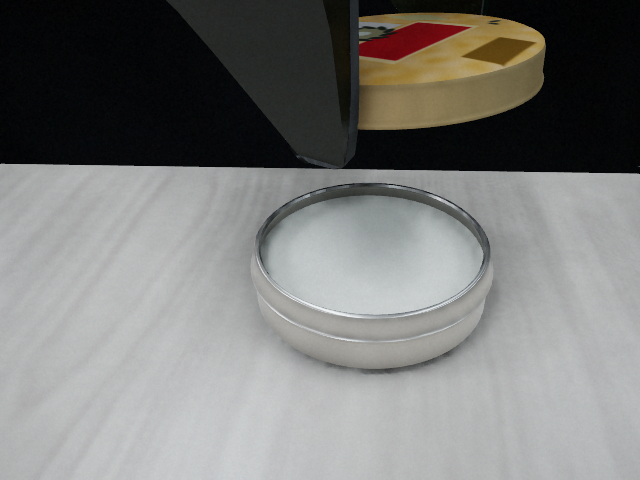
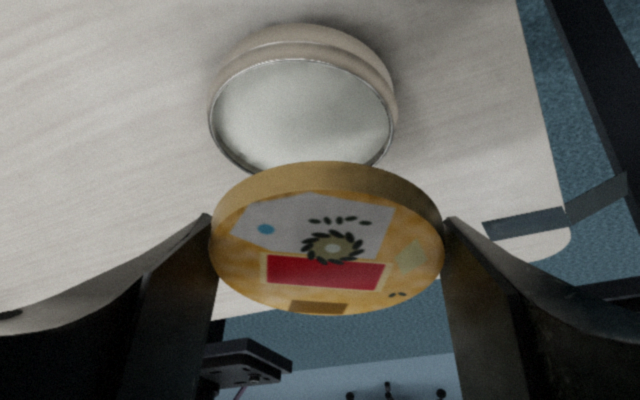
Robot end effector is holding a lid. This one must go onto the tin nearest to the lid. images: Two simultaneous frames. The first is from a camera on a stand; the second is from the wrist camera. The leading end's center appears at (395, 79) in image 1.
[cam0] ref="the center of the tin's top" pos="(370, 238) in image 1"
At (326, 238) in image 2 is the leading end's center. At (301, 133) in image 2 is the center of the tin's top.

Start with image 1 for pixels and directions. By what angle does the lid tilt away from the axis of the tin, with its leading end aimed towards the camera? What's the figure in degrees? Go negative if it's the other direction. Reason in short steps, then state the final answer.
Leading end at (395, 79)
10 mm back along its center line: (395, 38)
If it were straight, that would be at (397, 39)
The difference has a component of 0.5 px away from the camera
At about 1.14 px/mm, that's 0.5 / 1.14 = 0.4 mm
Its tail end leans asin(0.4 / 10) = 2° that way, so its leading end points towards the camera
Answer: 2

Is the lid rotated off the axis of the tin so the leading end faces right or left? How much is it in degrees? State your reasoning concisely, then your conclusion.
Leading end at (395, 79)
10 mm back along its center line: (395, 38)
If it were straight, that would be at (397, 39)
The difference has a component of 2.1 px left
At about 4.14 px/mm, that's 2.1 / 4.14 = 0.5 mm
Its tail end leans asin(0.5 / 10) = 3° that way, so its leading end points right
Answer: 3 degrees right

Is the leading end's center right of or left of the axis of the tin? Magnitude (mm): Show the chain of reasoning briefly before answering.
Leading end at (395, 79), tin at (370, 238)
Gap along the axis ≈ 42.9 mm
Pushed straight on, it lands at (389, 221)
Its miss has a component of 18.7 px right
Scale that way ≈ 3.45 px/mm
Offset = 18.7 / 3.45 = 5.4 mm
Answer: 5.4 mm right

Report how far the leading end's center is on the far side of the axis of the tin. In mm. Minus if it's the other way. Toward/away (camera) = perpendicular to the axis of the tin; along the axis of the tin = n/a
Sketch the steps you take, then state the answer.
Image 1: leading end at (395, 79), tin at (370, 238)
Image 2: leading end at (326, 238), tin at (301, 133)
Let g be the gap along the axis, d the offset away from image 1's camera, and s the offset to the right in image 1
s ≈ 5.4 mm
In image 1 it looks 40.4 mm out along the axis: 0.82 g + 0.57 d - 0.01 s = 40.4
In image 2 it looks 31.1 mm out along the axis: 0.73 g - 0.38 d + 0.57 s = 31.1
Solving: g = 43.1 mm, d = 9.0 mm
Answer: 9.0

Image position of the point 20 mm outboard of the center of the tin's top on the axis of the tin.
(371, 176)

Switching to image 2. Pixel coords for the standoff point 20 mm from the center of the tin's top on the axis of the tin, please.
(297, 177)

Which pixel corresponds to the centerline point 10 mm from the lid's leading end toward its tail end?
(326, 267)

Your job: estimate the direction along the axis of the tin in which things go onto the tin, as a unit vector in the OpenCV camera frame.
[0.04, -0.82, 0.58]

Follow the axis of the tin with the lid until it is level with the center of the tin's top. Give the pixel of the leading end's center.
(330, 135)

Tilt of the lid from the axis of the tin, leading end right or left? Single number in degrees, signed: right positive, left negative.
-1
